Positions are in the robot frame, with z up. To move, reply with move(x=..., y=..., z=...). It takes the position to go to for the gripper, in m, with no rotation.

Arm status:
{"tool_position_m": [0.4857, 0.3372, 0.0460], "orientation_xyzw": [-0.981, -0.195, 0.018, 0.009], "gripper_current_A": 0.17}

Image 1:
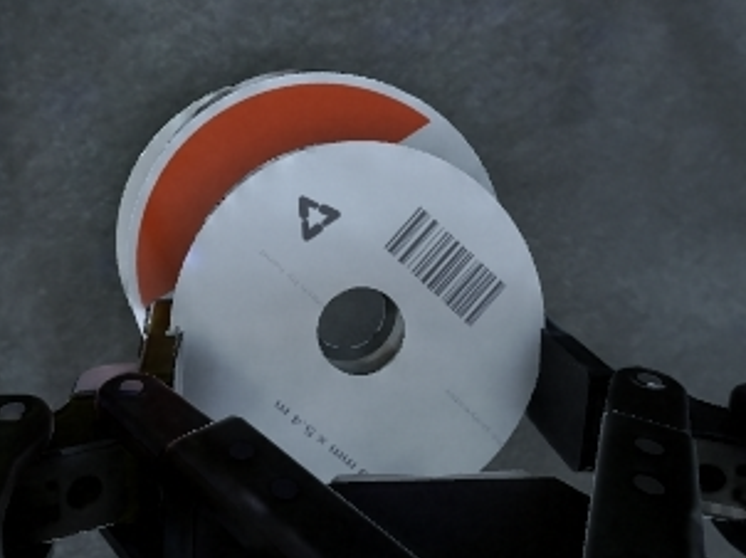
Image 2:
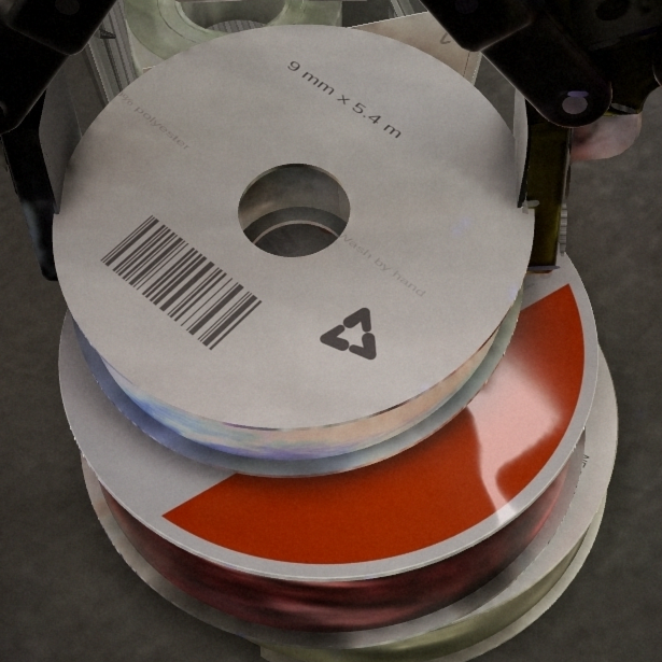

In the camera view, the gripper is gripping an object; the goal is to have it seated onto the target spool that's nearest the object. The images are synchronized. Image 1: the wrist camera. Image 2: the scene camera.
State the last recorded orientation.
[-0.981, -0.195, 0.018, 0.009]

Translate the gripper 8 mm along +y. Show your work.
Now at [0.4857, 0.3372, 0.0460]
Move by [0.0000, 0.0080, 0.0000]
x: 0.4857 + 0.0000 = 0.4857
y: 0.3372 + 0.0080 = 0.3452
z: 0.0460 + 0.0000 = 0.0460
So: move(x=0.4857, y=0.3452, z=0.0460)

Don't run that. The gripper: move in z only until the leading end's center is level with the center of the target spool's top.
move(x=0.4857, y=0.3372, z=0.0372)
